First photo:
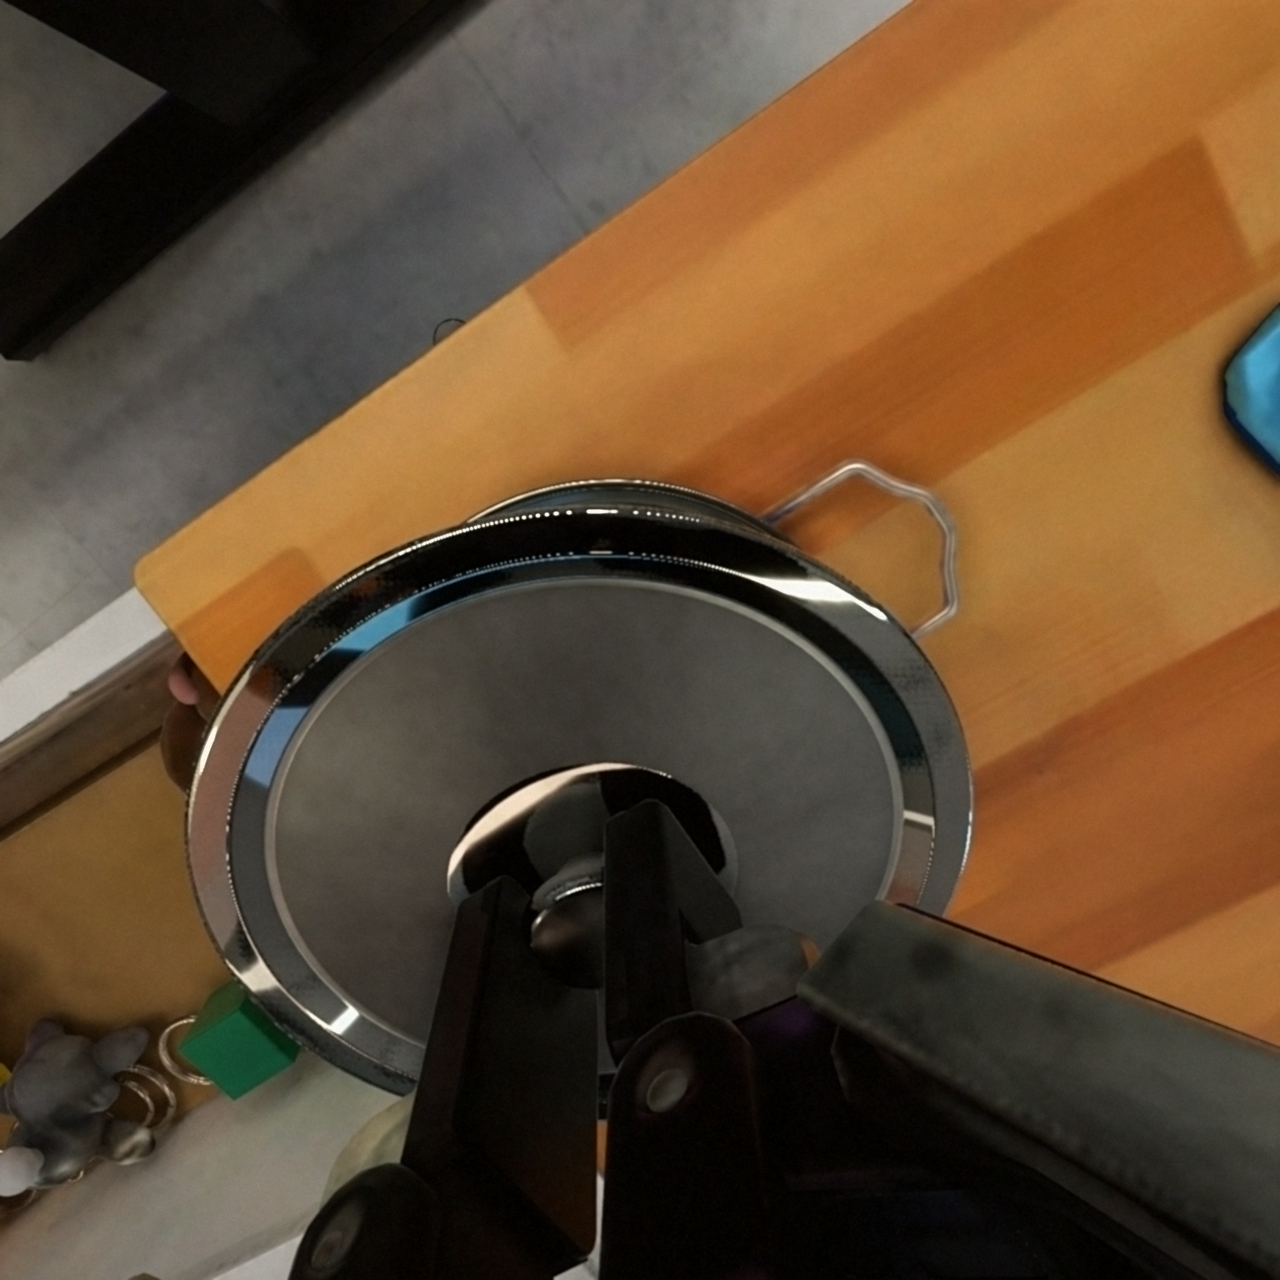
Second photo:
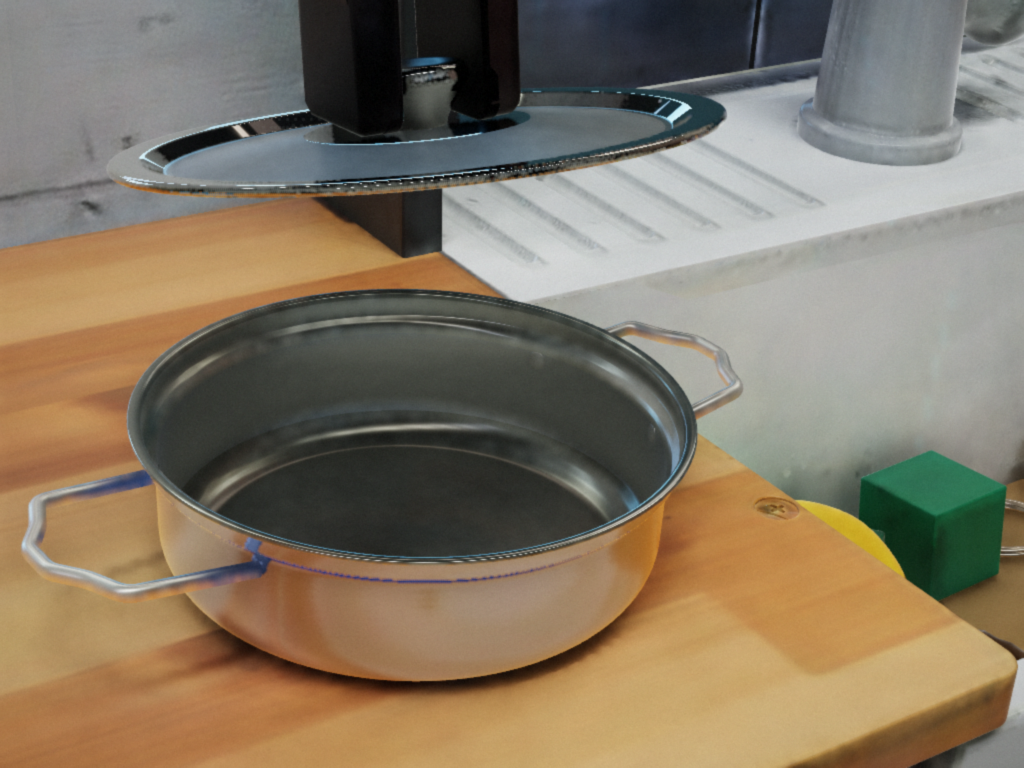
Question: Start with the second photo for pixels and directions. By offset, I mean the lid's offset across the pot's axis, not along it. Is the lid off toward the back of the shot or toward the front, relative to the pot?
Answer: Toward the front

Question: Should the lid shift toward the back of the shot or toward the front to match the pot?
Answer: Toward the back

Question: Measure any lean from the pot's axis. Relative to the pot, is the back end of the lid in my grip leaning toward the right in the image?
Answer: No

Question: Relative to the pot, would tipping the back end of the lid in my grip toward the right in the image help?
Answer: Yes

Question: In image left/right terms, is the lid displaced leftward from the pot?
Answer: Yes

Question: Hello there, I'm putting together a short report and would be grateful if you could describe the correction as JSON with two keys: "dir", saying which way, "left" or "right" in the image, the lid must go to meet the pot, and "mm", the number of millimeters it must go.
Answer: {"dir": "right", "mm": 1}

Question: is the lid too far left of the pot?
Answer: yes

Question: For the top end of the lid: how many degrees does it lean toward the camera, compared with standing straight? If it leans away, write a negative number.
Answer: -12°
